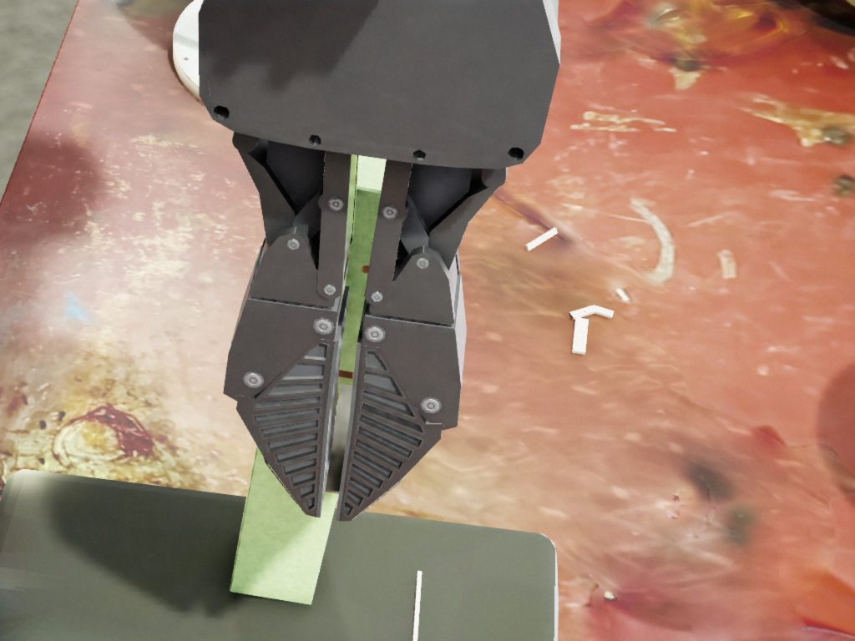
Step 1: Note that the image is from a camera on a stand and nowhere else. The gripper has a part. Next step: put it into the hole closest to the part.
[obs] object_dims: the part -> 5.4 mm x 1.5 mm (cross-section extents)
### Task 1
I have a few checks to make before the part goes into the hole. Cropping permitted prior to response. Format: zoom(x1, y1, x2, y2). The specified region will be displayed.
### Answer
zoom(300, 360, 440, 500)
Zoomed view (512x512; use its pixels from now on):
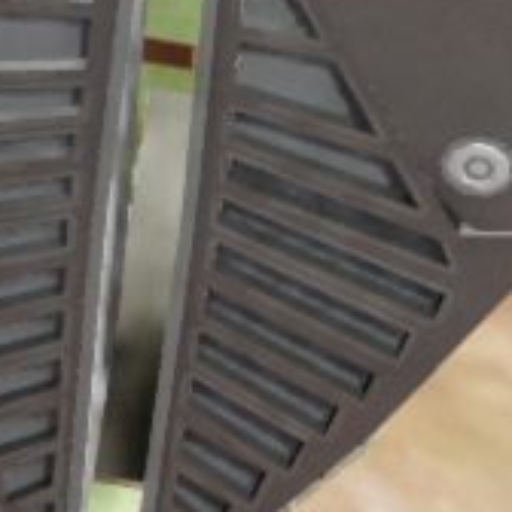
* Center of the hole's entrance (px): (155, 51)
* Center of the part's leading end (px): (180, 96)
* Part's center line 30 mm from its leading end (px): (129, 422)
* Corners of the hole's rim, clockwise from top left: (118, 33), (196, 47), (191, 68), (114, 55)
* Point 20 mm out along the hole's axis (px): (132, 227)
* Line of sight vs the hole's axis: 46.0°
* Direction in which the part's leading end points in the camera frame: [0.11, -0.85, 0.51]
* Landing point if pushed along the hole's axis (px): (185, 60)
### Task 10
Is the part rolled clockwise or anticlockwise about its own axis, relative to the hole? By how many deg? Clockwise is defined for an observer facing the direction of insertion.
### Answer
Clockwise, 1.0°
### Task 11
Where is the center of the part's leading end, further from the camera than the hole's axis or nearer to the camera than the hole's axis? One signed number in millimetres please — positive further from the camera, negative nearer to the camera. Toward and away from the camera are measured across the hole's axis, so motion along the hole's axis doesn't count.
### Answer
0.7
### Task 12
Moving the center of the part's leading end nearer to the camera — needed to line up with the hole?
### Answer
Yes
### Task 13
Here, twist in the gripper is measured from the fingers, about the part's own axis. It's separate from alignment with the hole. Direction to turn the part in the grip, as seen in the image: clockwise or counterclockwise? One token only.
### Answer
counterclockwise
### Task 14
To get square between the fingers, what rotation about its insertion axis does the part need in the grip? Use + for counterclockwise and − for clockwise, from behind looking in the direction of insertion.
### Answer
6.1°
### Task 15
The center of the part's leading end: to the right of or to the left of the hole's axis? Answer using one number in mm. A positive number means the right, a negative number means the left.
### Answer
2.6
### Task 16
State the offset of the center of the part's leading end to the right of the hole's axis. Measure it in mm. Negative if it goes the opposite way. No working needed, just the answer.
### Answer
2.6
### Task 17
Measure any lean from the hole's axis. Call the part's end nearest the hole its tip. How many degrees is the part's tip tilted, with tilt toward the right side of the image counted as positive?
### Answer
1.5°
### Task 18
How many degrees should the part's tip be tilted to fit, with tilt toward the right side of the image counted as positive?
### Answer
-1.5°
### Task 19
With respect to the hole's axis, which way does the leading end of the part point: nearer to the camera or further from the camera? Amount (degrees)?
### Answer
Nearer, 15.7°
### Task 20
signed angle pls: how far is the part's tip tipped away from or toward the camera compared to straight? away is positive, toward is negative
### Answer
-15.7°
